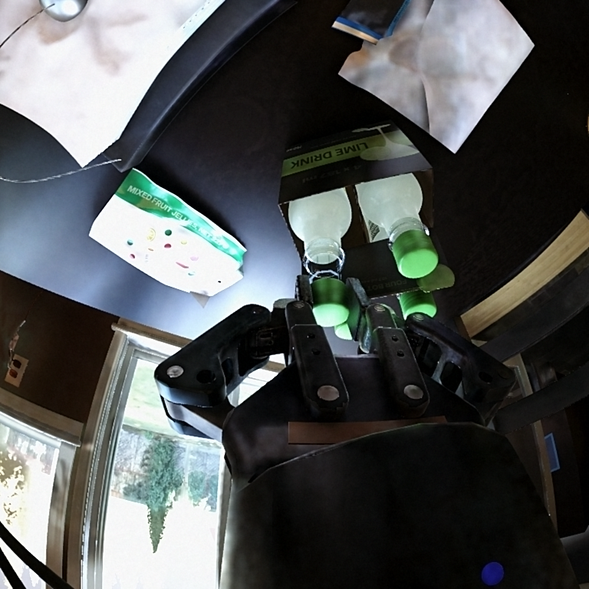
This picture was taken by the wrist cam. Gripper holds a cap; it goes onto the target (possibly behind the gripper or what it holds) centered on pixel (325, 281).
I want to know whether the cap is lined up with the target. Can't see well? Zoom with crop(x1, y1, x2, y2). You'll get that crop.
crop(280, 240, 380, 340)
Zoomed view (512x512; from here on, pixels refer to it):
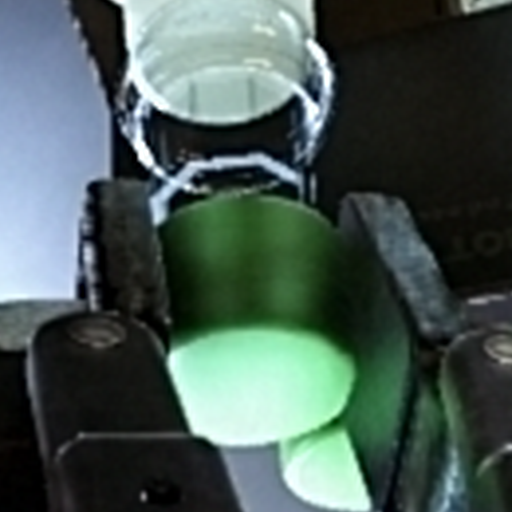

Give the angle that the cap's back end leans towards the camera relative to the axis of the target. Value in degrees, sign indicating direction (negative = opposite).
-1

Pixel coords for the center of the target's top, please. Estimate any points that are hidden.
x=235, y=214

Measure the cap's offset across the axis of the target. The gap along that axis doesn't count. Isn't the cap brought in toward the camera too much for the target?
No

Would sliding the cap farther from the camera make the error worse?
Yes

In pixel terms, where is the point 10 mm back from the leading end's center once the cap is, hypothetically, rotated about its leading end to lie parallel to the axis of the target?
x=245, y=330

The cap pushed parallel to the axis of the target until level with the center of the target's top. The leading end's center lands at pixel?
x=237, y=227

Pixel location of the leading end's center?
x=240, y=262
